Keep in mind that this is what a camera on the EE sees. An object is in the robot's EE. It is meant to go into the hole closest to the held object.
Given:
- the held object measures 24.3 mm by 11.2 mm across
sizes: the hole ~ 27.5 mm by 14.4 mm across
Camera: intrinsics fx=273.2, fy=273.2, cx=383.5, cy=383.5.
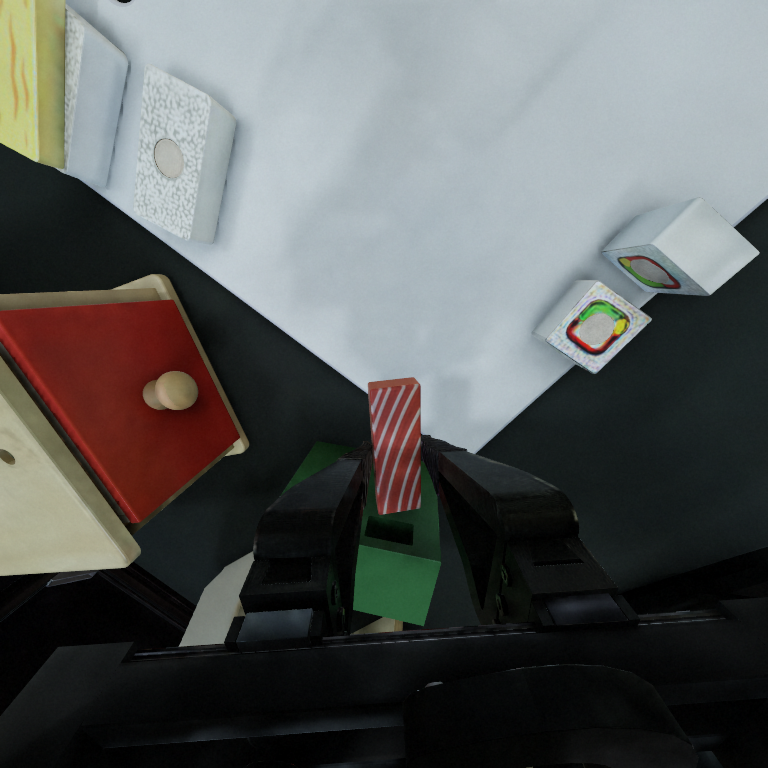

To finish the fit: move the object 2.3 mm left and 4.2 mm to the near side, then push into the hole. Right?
No. Tilt the object's back end 10° right, pivoting on its leading end. Twist it 17° clockwise, as seen from its back end. Then make that move, and push it straight in.
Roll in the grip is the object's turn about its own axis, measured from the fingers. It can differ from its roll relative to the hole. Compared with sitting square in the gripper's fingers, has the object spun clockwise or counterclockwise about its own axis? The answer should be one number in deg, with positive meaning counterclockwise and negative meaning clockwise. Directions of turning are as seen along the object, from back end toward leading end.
8
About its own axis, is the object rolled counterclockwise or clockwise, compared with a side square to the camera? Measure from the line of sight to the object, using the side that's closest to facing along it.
Counterclockwise
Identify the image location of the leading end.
x=398, y=505
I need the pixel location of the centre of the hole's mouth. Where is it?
x=389, y=529
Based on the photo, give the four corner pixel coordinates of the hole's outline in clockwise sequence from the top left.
x=368, y=515, x=413, y=524, x=412, y=545, x=364, y=535
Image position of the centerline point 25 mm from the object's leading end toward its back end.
x=396, y=468
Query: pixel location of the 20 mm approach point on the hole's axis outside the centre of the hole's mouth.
x=394, y=503
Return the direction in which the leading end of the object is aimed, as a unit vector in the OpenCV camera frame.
[0.05, 0.94, 0.34]
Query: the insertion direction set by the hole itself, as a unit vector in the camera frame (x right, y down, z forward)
[-0.11, 0.92, 0.37]
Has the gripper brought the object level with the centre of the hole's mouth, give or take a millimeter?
No
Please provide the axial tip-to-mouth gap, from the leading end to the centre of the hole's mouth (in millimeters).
15.5
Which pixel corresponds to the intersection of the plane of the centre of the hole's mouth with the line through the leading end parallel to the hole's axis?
x=394, y=524
